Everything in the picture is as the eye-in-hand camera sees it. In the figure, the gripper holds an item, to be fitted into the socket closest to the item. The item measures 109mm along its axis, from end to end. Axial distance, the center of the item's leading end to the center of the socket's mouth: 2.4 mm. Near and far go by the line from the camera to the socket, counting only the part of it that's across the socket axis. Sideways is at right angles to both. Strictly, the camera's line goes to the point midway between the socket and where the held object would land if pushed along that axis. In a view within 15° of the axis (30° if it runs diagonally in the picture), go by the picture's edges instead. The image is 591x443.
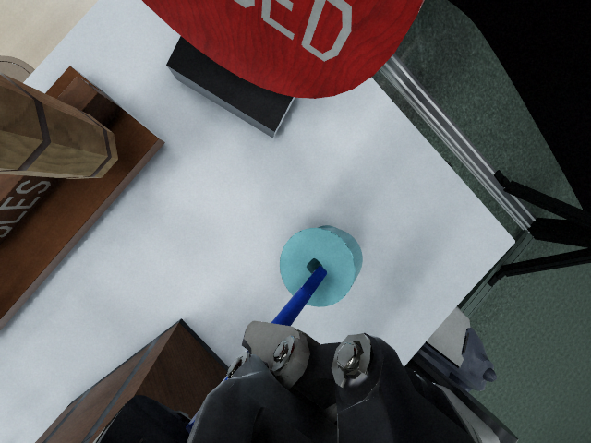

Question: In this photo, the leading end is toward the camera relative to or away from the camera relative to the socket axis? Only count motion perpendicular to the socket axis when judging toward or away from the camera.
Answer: toward

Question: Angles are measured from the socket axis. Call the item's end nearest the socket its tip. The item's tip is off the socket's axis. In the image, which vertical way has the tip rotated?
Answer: Up

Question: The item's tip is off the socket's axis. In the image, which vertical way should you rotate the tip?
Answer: Down

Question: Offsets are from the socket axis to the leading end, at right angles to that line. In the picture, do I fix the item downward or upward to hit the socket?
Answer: Fix it upward in the picture.

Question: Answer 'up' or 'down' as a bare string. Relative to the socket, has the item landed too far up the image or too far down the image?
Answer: down

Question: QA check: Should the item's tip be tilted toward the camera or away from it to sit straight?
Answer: The tip should be tilted 20° away from the camera.

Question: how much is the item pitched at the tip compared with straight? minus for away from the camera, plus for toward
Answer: +20°
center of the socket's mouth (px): (314, 267)
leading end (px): (321, 270)
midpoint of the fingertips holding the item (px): (233, 366)
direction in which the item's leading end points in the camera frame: [0.49, -0.33, 0.81]
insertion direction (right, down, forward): [0.38, 0.03, 0.93]
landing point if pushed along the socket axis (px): (322, 270)
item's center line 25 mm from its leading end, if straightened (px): (311, 277)
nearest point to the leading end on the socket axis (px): (313, 267)
